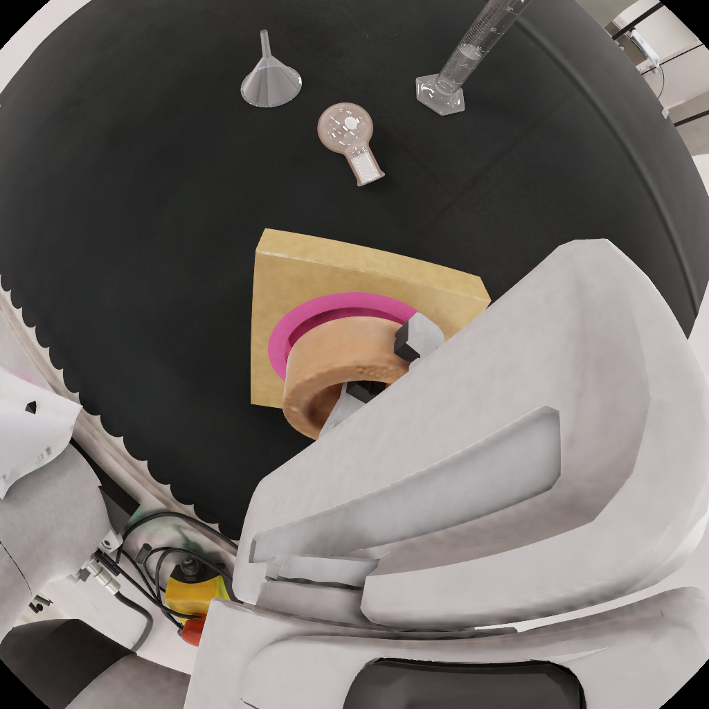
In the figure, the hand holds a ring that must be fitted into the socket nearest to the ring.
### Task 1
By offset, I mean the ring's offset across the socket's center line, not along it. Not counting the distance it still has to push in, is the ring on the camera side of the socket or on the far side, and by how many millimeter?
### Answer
On the camera side, 12.0 mm.
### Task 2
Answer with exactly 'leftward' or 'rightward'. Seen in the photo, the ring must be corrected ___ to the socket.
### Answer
leftward
